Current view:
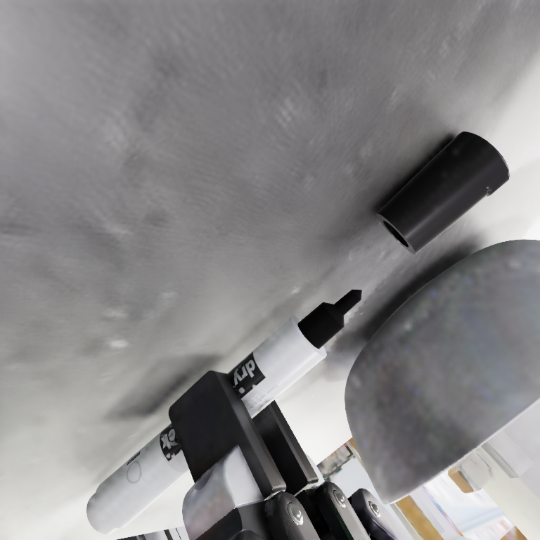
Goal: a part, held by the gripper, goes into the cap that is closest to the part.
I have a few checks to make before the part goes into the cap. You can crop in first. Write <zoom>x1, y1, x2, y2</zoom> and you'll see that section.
<zoom>220, 160, 430, 370</zoom>
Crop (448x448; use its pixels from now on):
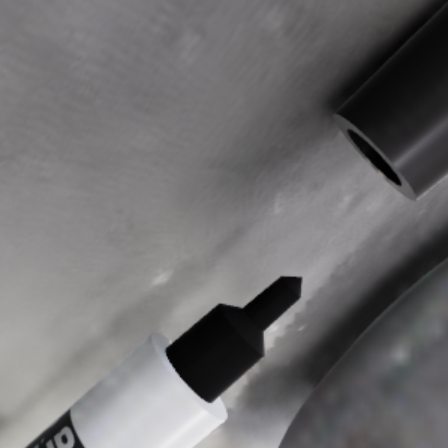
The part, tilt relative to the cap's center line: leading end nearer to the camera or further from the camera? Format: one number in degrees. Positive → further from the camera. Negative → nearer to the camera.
-3
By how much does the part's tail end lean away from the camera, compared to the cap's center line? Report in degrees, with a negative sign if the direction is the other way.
3
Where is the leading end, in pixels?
(302, 277)
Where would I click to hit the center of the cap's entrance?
(374, 157)
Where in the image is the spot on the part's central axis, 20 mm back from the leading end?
(194, 370)
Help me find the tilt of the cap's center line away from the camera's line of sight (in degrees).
82
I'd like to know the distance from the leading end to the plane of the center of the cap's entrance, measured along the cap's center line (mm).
18.0
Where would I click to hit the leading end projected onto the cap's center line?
(274, 246)
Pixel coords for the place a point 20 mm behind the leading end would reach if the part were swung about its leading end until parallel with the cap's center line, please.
(193, 372)
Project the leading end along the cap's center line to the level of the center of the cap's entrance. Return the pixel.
(404, 188)
